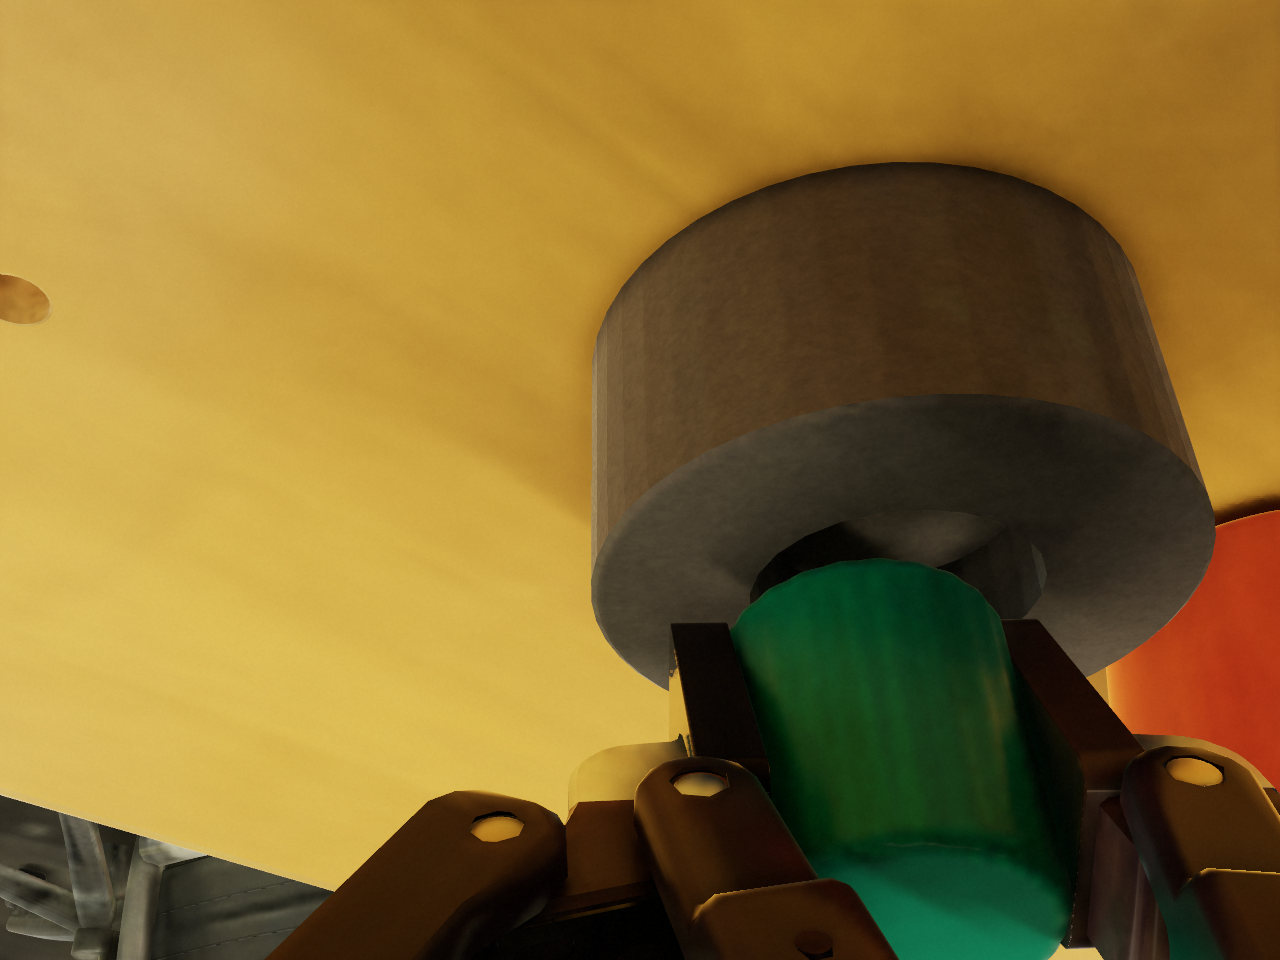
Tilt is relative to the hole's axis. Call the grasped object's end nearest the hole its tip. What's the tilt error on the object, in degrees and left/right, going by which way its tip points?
2° left

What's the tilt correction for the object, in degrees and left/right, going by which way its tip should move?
2° right

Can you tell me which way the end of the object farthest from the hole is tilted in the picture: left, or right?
Right

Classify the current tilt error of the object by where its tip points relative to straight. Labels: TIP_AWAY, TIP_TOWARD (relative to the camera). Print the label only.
TIP_AWAY

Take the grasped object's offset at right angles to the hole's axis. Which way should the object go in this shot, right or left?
It should go right.

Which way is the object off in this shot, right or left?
It's off to the left.

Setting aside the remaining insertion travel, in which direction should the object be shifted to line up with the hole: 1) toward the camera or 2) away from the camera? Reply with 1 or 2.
2
